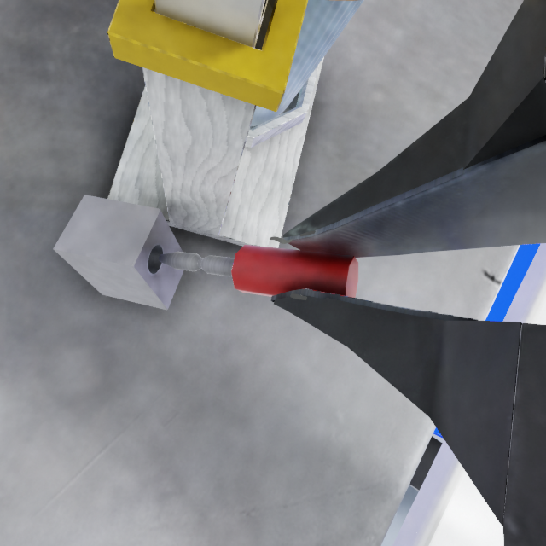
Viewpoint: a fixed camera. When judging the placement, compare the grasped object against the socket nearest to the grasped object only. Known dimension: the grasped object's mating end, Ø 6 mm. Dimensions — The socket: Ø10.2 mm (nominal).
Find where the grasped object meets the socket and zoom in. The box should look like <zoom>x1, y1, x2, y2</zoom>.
<zoom>140, 190, 250, 300</zoom>
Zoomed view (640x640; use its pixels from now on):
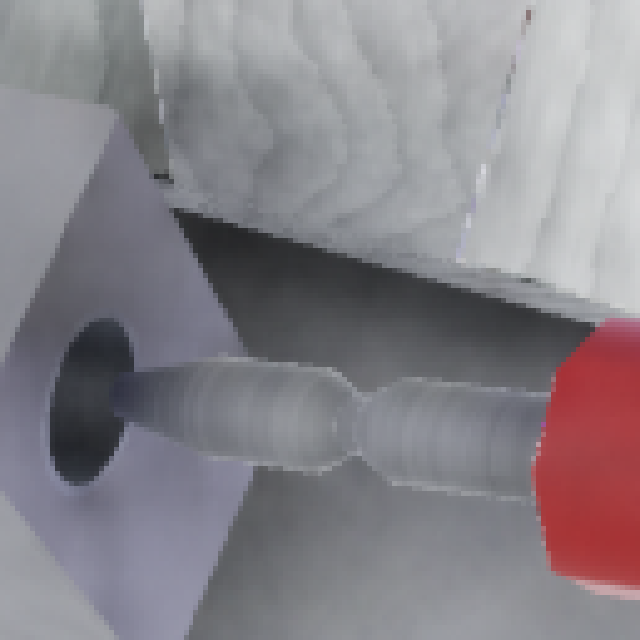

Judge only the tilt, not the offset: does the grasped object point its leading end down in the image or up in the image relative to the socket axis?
Down

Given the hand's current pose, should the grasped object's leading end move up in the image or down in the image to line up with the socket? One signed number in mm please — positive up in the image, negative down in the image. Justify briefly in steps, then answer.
Leading end at (121,395), socket at (92,402)
Gap along the axis ≈ 1.7 mm
Pushed straight in, it lands at (94,389)
Its miss has a component of 12.9 px up in the image
Scale that way ≈ 16.86 px/mm
Offset = 12.9 / 16.86 = 0.8 mm
So: -0.8

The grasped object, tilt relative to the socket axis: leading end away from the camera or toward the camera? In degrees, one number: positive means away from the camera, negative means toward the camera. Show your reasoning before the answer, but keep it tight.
If it were straight, the grasped object would be seen about 64° from end-on
It's seen about 51° from end-on
Its rear end leans 64 - 51 = 13° toward the camera, so its leading end points away from the camera
So: 13
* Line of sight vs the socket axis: 63°
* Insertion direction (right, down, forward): [-0.96, -0.20, 0.19]
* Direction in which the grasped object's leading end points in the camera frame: [-0.91, -0.12, 0.40]
